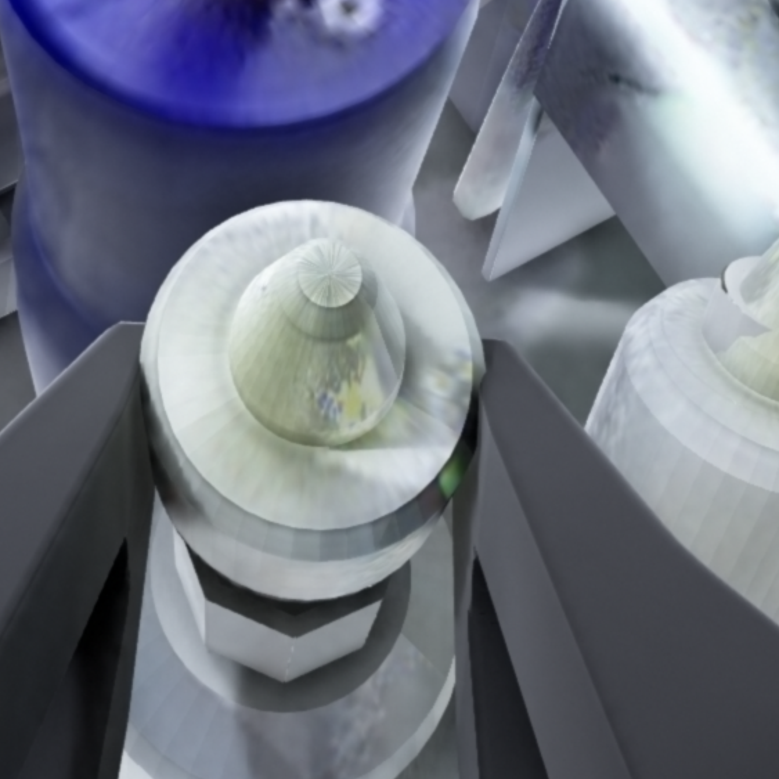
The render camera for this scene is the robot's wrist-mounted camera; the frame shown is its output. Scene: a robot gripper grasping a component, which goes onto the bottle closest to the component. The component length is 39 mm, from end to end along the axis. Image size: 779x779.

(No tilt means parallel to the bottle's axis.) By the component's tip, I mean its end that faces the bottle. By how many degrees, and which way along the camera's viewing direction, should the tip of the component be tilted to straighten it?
3.5° toward the camera
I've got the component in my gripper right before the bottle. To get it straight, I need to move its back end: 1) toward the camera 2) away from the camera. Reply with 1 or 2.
2
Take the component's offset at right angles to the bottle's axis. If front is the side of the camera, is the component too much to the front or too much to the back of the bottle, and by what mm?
Too much to the back, 3.7 mm.
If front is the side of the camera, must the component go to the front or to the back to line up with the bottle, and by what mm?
To the front, 3.7 mm.
